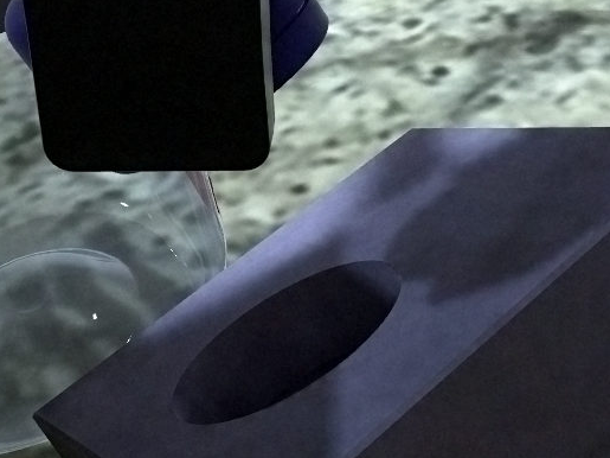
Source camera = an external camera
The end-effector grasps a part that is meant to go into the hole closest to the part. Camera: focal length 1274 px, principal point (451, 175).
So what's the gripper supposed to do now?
Swing the part's back end 5° right and 3° farther from the camera, pivoting on its leading end. Move the part 8.2 mm left and 6.9 mm farther from the camera. Then push it straight in.
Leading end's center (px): (219, 92)
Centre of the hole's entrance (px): (286, 337)
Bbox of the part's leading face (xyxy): [109, 14, 329, 176]
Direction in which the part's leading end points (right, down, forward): [0.51, 0.77, 0.38]
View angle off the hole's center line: 69°
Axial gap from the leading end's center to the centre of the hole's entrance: 31.6 mm
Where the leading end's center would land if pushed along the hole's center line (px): (355, 319)
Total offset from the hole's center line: 10.7 mm
